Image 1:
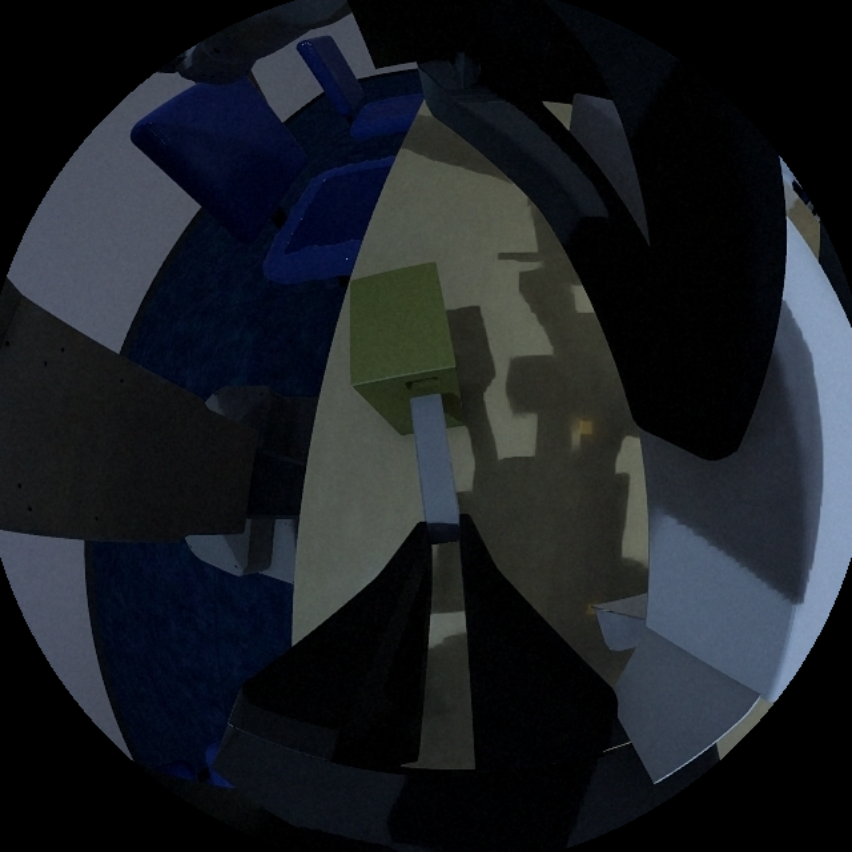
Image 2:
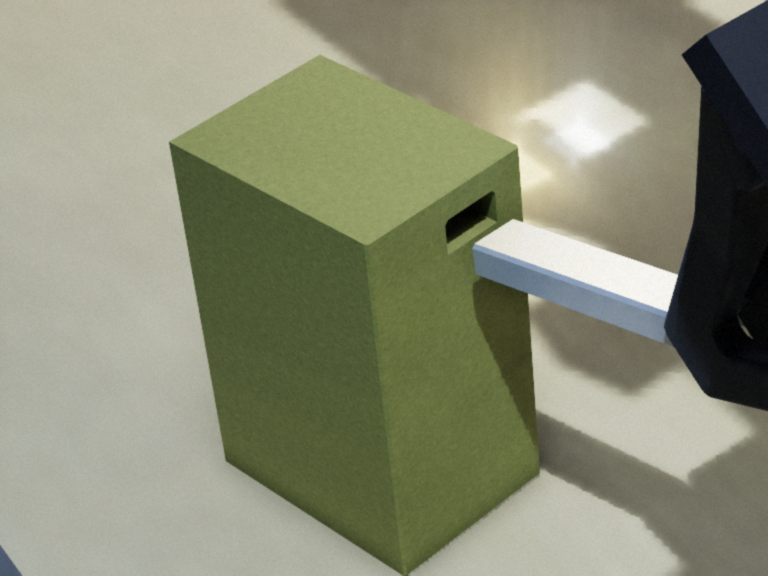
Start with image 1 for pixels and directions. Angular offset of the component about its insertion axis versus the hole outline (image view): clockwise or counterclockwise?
clockwise
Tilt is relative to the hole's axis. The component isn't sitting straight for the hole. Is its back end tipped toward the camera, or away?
Toward
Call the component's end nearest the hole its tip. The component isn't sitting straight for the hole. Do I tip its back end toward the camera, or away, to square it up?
Away
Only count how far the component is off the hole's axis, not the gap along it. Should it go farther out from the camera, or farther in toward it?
Farther in toward the camera, 3 mm.
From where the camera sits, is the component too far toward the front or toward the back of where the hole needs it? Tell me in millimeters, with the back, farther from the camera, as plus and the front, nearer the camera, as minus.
+3 mm
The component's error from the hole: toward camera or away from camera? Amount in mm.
Away from camera, 3 mm.
